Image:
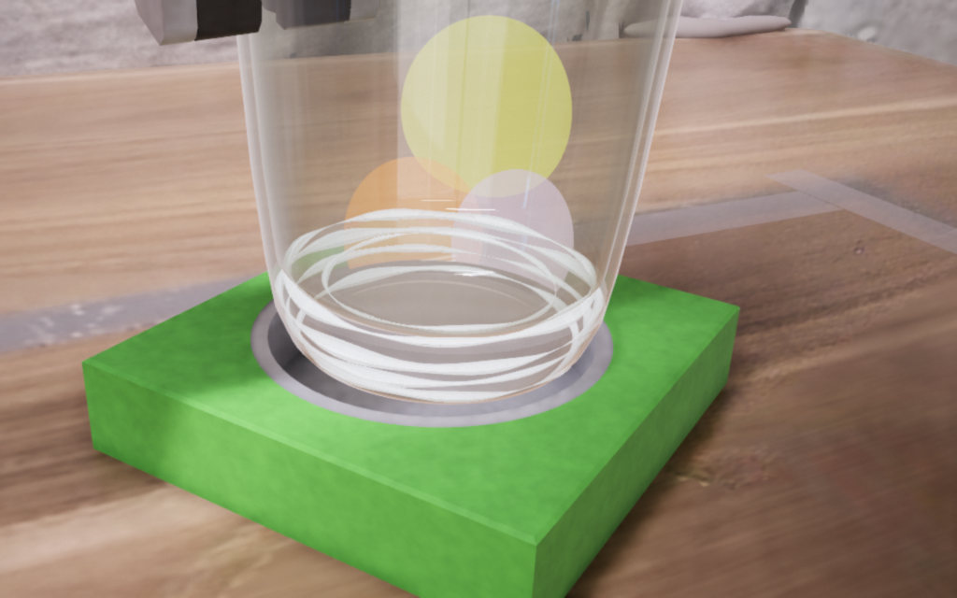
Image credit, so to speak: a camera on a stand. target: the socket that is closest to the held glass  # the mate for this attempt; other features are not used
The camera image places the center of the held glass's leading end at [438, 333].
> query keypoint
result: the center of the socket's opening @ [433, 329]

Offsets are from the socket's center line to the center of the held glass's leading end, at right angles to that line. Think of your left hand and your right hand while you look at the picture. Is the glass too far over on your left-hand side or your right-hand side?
It's too far over on the right-hand side.

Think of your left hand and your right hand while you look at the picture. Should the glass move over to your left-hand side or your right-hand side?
It should move over to the left-hand side.
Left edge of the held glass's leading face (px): [294, 326]
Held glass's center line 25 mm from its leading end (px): [445, 214]

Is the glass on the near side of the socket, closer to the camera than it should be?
Yes

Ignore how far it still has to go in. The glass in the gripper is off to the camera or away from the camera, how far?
To the camera, 4.8 mm.
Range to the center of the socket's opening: 20.6 cm
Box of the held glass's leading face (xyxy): [295, 275, 578, 409]
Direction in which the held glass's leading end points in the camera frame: [-0.07, 0.90, 0.43]

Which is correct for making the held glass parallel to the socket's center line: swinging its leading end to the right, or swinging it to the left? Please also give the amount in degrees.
1.1 degrees right
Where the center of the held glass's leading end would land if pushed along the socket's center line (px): [438, 340]
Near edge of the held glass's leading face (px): [436, 409]
